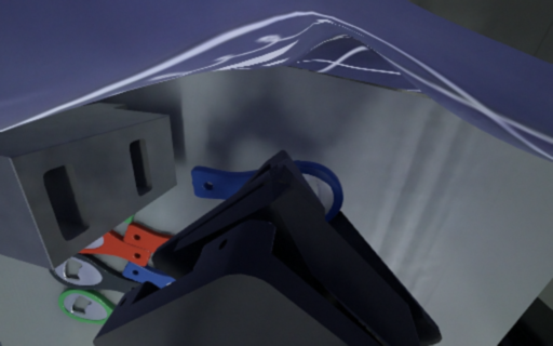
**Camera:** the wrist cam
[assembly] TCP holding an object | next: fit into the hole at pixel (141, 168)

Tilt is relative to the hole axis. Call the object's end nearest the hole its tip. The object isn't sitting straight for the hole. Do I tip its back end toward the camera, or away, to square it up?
Toward
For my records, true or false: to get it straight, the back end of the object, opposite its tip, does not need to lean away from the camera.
True
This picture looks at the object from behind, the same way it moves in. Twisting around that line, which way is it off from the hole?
Counterclockwise.
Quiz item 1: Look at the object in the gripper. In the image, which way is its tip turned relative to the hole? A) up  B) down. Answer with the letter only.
B
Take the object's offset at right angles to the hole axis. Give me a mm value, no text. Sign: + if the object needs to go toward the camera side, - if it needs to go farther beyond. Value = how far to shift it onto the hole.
21.5
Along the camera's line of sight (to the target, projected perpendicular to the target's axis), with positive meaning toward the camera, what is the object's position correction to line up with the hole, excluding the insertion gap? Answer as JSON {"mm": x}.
{"mm": 21.5}
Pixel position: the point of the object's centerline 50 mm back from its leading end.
[269, 192]
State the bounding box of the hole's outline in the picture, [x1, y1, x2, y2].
[128, 137, 153, 198]
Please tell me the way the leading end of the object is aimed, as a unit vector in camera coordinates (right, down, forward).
[-0.99, -0.14, 0.09]
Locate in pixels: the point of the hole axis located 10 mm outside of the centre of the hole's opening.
[156, 170]
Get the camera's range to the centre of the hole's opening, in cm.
16.5 cm
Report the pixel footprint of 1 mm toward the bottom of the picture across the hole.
1.7
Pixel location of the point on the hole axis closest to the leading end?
[174, 173]
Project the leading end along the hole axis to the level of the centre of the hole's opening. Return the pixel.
[164, 176]
